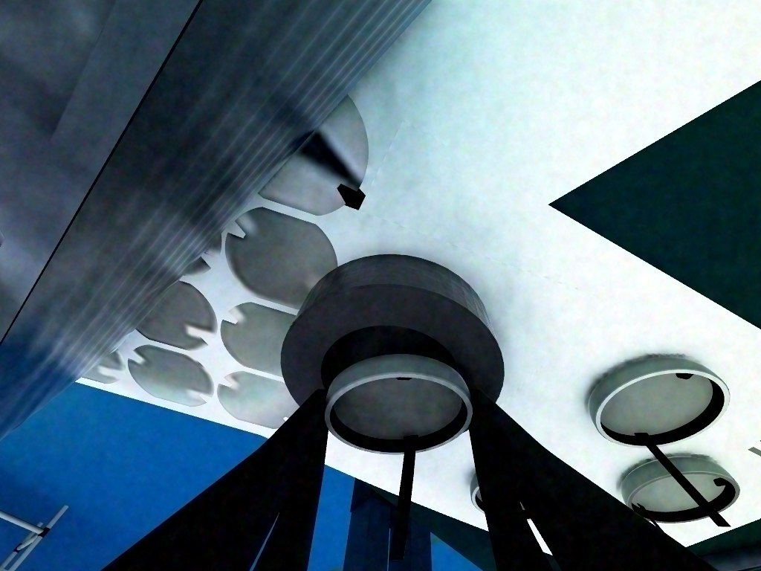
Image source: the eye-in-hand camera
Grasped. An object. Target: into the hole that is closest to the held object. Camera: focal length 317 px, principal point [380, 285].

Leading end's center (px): [397, 395]
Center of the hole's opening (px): [389, 381]
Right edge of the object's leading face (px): [463, 395]
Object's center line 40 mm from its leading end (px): [405, 539]
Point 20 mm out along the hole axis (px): [384, 430]
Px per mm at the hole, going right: 2.8
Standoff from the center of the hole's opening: 0.0061 m
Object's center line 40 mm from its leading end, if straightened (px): [389, 530]
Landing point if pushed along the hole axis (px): [397, 381]
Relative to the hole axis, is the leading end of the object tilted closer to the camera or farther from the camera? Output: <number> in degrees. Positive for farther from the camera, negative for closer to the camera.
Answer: -7
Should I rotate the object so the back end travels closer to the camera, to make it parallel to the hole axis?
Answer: Yes
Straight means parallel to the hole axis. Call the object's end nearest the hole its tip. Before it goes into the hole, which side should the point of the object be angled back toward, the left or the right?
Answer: It should be angled back toward the right.
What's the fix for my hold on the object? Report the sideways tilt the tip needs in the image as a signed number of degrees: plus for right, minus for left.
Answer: 6°
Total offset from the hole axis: 0.0031 m
